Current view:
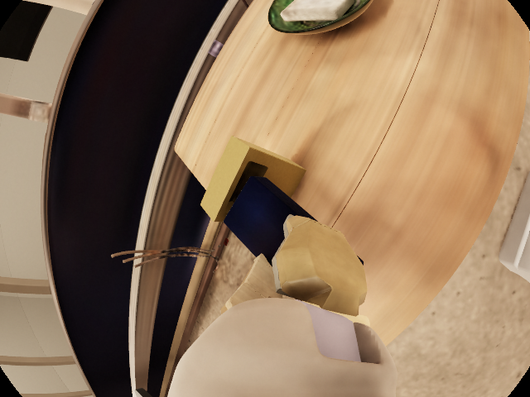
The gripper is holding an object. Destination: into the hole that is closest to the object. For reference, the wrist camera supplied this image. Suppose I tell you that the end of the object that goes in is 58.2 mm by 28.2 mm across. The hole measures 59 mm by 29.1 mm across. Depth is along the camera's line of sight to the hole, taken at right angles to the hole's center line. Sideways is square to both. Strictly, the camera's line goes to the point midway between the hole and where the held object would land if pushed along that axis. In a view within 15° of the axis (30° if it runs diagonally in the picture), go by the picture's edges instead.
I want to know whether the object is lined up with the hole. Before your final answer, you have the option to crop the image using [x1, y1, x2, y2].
[190, 160, 300, 270]
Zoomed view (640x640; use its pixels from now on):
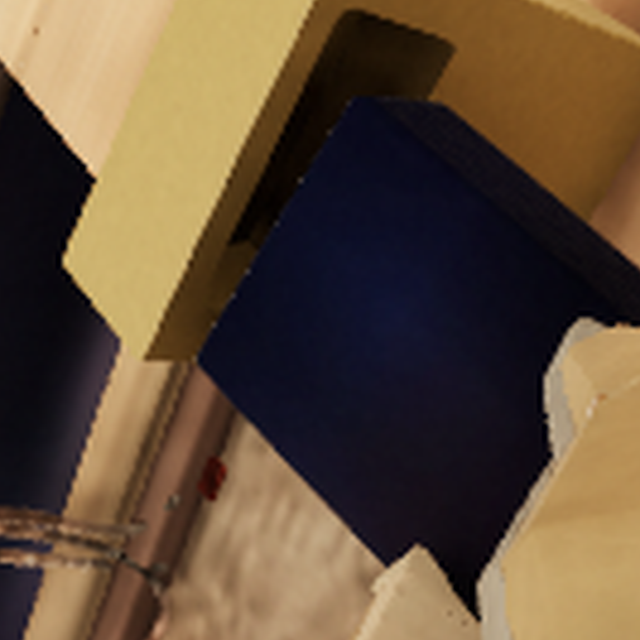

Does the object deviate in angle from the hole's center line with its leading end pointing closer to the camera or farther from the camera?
Closer

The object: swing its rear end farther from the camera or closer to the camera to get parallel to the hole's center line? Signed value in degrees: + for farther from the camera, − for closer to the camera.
-14.3

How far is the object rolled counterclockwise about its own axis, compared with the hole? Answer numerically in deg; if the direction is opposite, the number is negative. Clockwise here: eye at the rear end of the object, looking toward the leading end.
1.3

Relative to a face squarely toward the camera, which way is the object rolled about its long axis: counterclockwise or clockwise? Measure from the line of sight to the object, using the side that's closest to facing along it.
Counterclockwise
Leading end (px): (312, 228)
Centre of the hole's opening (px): (328, 173)
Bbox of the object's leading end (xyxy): [187, 88, 438, 360]
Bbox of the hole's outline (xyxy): [196, 4, 459, 317]
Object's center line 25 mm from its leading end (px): (411, 323)
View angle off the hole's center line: 48.5°
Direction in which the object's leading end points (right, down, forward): [-0.69, -0.62, 0.37]
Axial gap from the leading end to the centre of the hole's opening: 0.5 cm
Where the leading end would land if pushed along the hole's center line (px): (295, 212)
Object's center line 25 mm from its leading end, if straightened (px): (398, 310)
